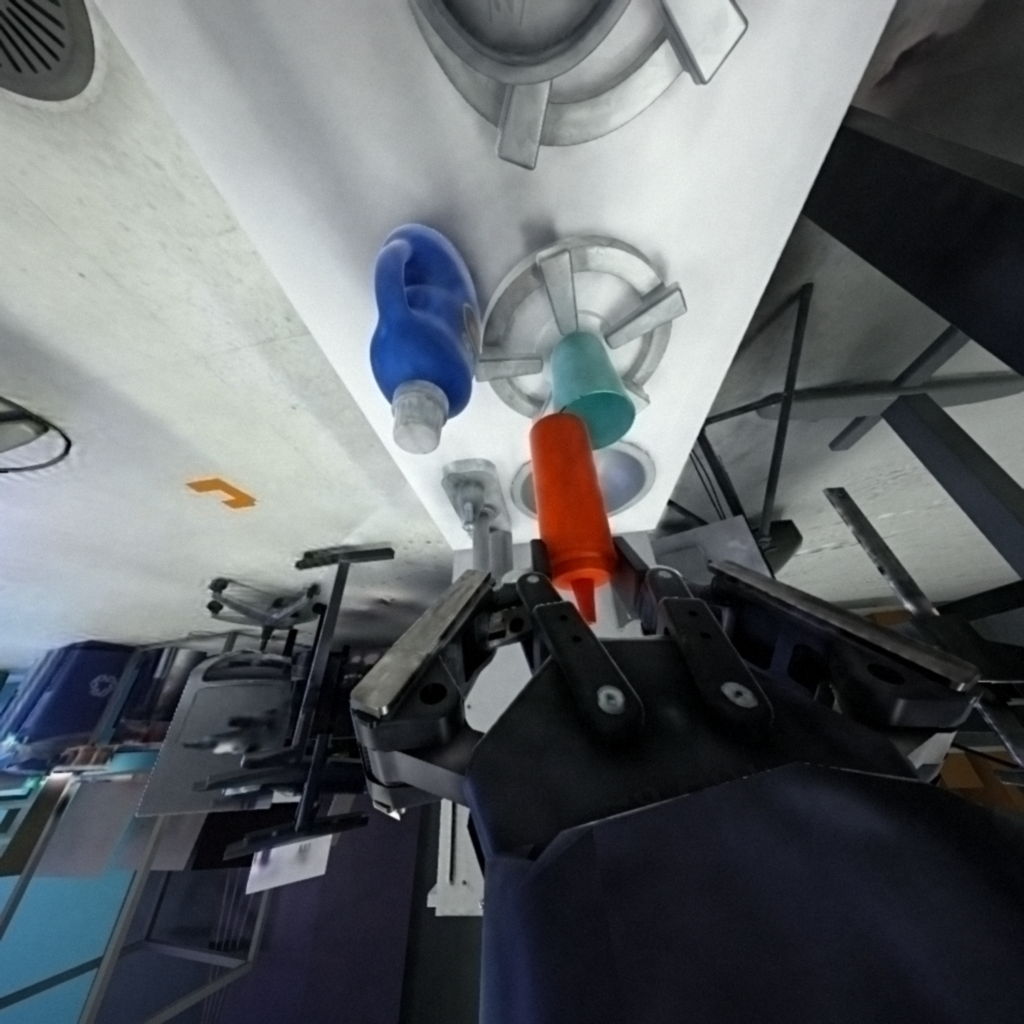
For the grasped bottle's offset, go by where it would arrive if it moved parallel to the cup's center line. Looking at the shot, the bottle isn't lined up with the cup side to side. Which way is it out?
Left

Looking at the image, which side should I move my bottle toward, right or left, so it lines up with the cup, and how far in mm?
Right, 21.9 mm

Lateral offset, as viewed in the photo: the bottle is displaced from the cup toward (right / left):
Left
